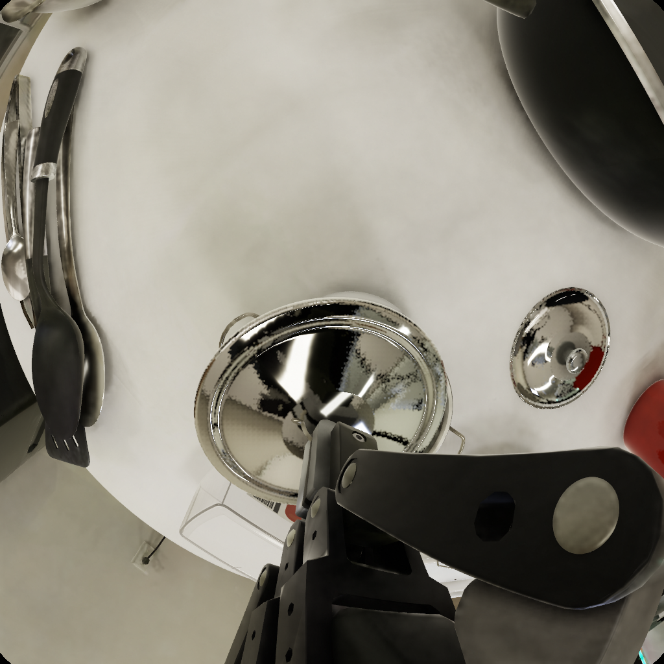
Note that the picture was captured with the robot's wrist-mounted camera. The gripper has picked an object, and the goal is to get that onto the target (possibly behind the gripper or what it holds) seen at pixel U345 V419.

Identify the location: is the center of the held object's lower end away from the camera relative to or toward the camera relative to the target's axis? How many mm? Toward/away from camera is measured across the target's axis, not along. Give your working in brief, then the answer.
Leading end at (327, 424), target at (345, 419)
Gap along the axis ≈ 17.2 mm
Pushed straight on, it lands at (331, 401)
Its miss has a component of 15.7 px toward the camera
Scale that way ≈ 1.9 px/mm
Offset = 15.7 / 1.9 = 8.3 mm
Answer: Toward, 8.3 mm
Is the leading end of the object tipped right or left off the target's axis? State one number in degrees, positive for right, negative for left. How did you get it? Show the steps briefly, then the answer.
Leading end at (327, 424)
10 mm back along its center line: (332, 441)
If it were straight, that would be at (324, 439)
The difference has a component of 8.2 px right
At about 2.78 px/mm, that's 8.2 / 2.78 = 2.9 mm
Its rear end leans asin(2.9 / 10) = 17° that way, so its leading end points left
Answer: -17
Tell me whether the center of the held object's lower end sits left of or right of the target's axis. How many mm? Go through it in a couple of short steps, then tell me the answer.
Leading end at (327, 424), target at (345, 419)
Gap along the axis ≈ 17.2 mm
Pushed straight on, it lands at (331, 401)
Its miss has a component of 15.8 px left
Scale that way ≈ 2.28 px/mm
Offset = 15.8 / 2.28 = 6.9 mm
Answer: Left, 6.9 mm
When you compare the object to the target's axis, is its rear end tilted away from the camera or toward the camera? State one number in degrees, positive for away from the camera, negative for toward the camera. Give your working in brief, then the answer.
Leading end at (327, 424)
10 mm back along its center line: (332, 441)
If it were straight, that would be at (324, 439)
The difference has a component of 1.2 px away from the camera
At about 2.15 px/mm, that's 1.2 / 2.15 = 0.6 mm
Its rear end leans asin(0.6 / 10) = 3° that way, so its leading end points toward the camera
Answer: 3
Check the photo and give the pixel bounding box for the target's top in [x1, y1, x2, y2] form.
[240, 313, 453, 493]
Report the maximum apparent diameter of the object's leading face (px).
255 px
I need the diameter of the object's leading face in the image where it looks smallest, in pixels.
201 px
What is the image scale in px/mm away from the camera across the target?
1.8
